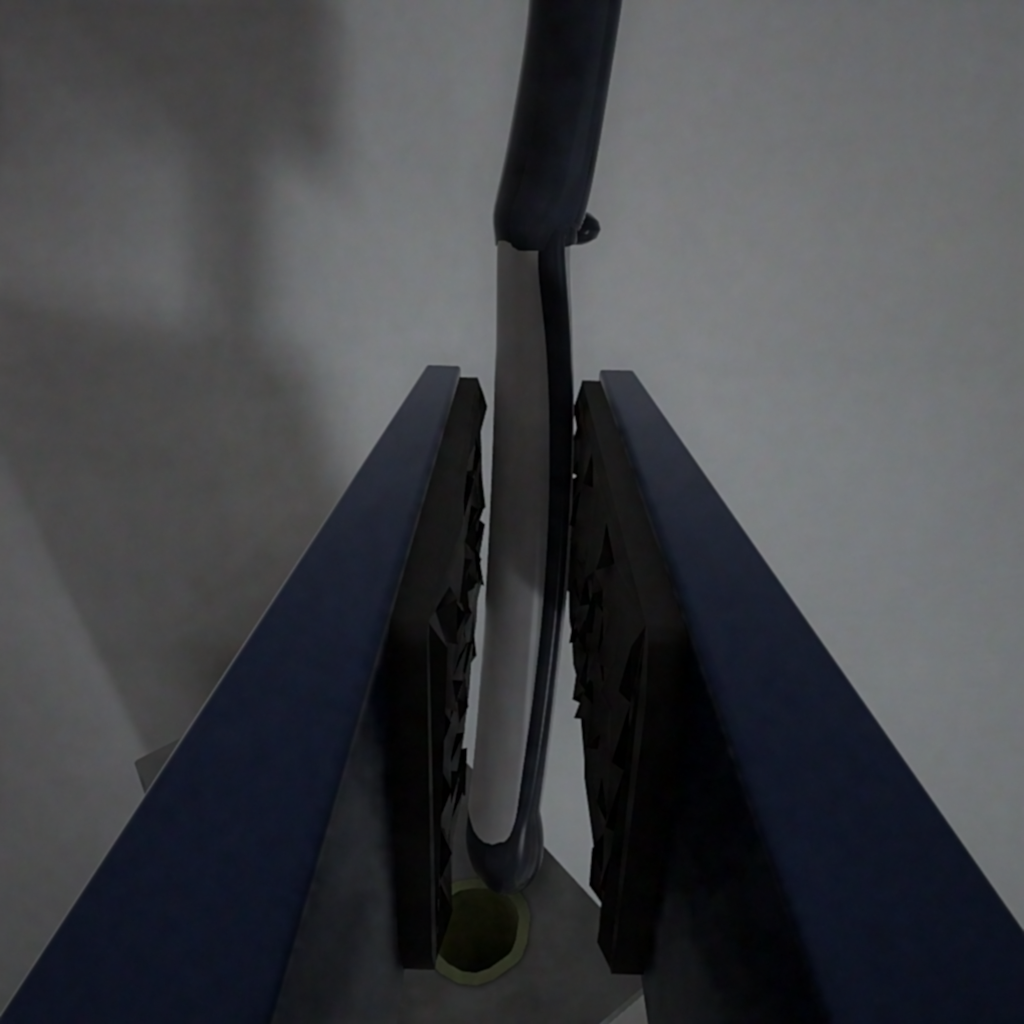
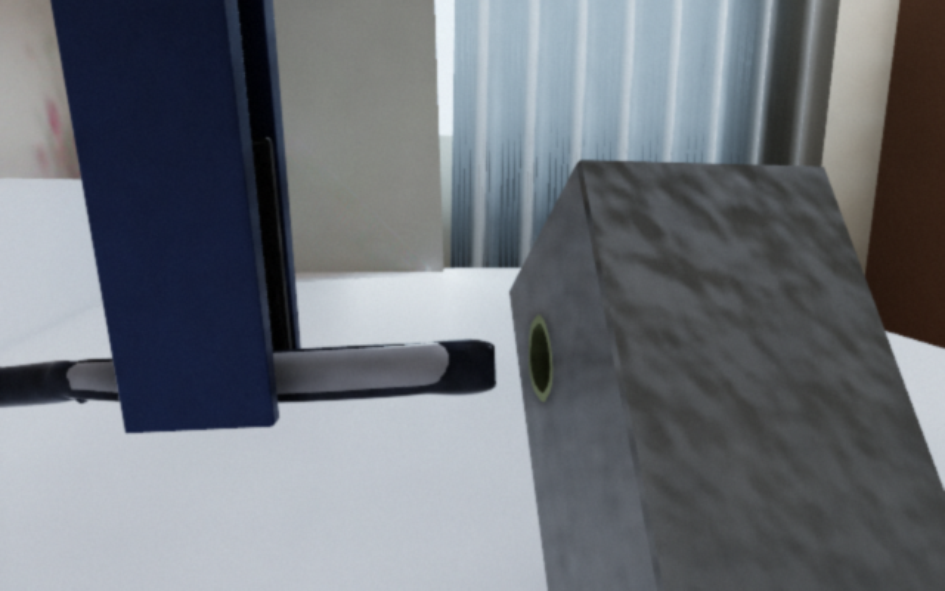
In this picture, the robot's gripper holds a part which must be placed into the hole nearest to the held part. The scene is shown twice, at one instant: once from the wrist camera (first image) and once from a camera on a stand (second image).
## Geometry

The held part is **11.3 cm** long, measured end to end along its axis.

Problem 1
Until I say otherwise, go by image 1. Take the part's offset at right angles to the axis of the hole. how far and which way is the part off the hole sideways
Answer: 5.6 mm right
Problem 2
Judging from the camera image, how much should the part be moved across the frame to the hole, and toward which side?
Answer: 5.6 mm toward the left
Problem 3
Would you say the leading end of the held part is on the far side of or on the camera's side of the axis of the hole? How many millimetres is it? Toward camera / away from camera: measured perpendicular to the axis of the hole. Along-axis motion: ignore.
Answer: far side, 1.2 mm
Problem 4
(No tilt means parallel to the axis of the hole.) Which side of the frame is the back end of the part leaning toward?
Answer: Right
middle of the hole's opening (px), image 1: [474, 927]
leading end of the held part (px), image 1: [502, 871]
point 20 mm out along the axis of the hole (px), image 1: [444, 824]
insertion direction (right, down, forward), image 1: [0.17, 0.87, 0.46]
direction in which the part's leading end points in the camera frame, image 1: [-0.05, 0.91, 0.41]
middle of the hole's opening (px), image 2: [539, 358]
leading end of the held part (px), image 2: [495, 365]
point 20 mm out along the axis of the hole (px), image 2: [432, 361]
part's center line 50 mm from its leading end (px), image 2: [235, 374]
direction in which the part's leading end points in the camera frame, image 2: [1.00, -0.04, -0.02]
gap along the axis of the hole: 7.2 mm
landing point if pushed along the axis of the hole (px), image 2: [531, 364]
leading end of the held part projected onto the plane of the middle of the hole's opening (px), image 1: [511, 906]
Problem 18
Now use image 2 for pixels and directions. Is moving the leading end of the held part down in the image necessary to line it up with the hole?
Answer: no
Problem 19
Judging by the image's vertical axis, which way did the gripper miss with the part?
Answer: Down
